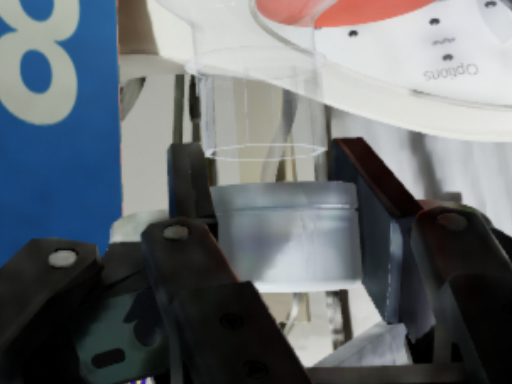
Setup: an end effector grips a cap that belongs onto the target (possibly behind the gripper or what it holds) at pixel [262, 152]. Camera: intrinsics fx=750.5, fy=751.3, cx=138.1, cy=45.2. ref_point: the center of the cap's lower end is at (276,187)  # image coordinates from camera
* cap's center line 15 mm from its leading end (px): (282,264)
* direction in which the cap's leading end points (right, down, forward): [-0.02, -0.97, 0.26]
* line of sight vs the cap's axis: 86°
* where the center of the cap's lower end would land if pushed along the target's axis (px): (274,150)
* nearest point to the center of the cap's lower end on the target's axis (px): (265,189)

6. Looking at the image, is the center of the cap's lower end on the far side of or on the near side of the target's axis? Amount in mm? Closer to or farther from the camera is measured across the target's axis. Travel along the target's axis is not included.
Can't tell exactly from this view: somewhere between 8.0 mm to the near side and 4.0 mm to the far side. A closer look or another angle would help.

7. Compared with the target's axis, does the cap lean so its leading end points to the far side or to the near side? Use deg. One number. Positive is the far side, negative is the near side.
-1

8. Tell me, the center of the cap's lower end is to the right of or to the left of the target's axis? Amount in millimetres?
right, 2.4 mm

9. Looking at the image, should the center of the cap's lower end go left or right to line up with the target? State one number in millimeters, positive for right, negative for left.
-2.4
